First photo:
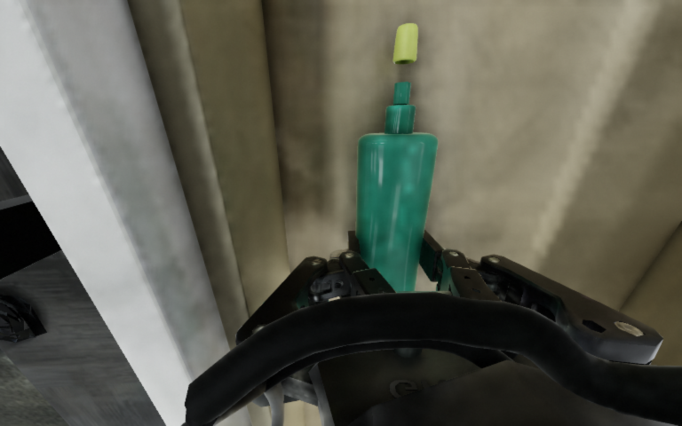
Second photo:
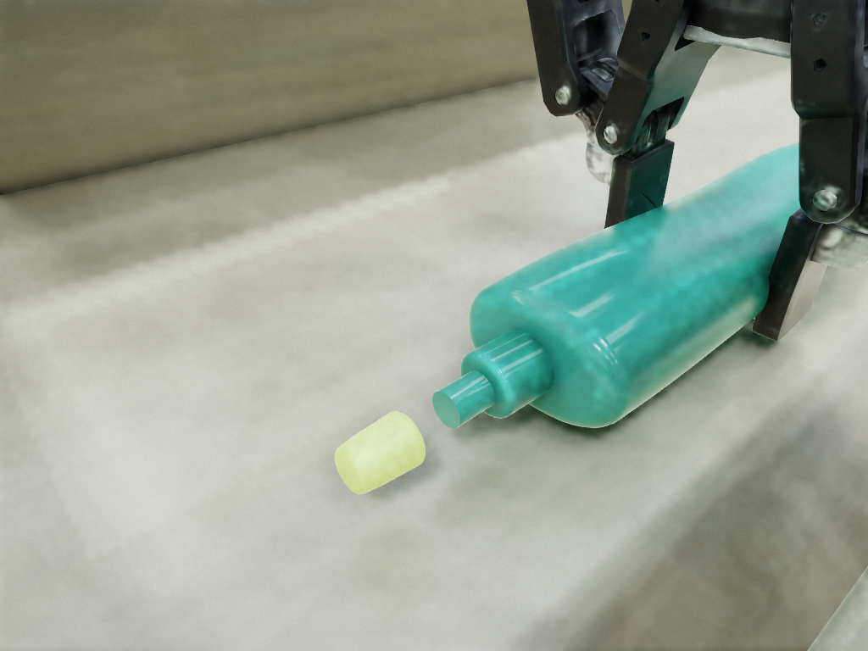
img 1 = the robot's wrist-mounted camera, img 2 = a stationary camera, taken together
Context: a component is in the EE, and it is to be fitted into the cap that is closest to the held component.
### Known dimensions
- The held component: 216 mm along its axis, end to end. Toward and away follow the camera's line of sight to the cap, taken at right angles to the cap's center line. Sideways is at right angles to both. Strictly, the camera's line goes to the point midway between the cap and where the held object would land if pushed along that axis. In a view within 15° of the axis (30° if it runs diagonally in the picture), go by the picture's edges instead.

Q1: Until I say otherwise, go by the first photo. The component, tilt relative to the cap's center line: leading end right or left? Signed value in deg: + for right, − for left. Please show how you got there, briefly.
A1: Leading end at [402, 83]
50 mm back along its center line: [394, 175]
If it were straight, that would be at [394, 175]
The difference has a component of 0.6 px right
At about 1.64 px/mm, that's 0.6 / 1.64 = 0.4 mm
Its rear end leans asin(0.4 / 50) = 0° that way
Answer: 0

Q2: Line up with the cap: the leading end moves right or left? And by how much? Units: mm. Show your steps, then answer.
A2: Leading end at [402, 83], cap at [404, 62]
Gap along the axis ≈ 9.8 mm
Pushed straight in, it lands at [404, 61]
Its miss has a component of 0.3 px right
Scale that way ≈ 2.0 px/mm
Offset = 0.3 / 2.0 = 0.2 mm
Answer: left, 0.2 mm

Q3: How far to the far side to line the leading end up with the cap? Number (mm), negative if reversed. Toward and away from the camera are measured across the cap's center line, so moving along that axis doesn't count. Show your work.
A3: The first photo: leading end at [402, 83], cap at [404, 62]
The second photo: leading end at [445, 409], cap at [408, 436]
Let g be the gap along the axis, d the offset away from the first photo's camera, and s the offset to the right in the first photo
s ≈ 0.2 mm
In the first photo it looks 9.3 mm out along the axis: 0.98 g + 0.18 d = 9.3
In the second photo it looks 9.4 mm out along the axis: 0.89 g - 0.42 d - 0.19 s = 9.4
Solving: g = 9.8 mm, d = -1.7 mm
Answer: +1.7

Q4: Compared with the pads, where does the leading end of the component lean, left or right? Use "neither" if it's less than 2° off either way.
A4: neither

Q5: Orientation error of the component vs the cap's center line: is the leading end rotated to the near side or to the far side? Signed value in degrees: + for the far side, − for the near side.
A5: +1
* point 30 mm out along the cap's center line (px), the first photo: [398, 124]
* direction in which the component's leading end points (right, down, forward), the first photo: [-0.01, -0.92, -0.39]
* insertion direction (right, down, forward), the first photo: [-0.01, -0.91, -0.41]
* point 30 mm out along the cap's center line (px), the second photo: [510, 376]
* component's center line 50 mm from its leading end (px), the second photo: [594, 320]
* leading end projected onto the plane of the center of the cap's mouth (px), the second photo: [409, 431]
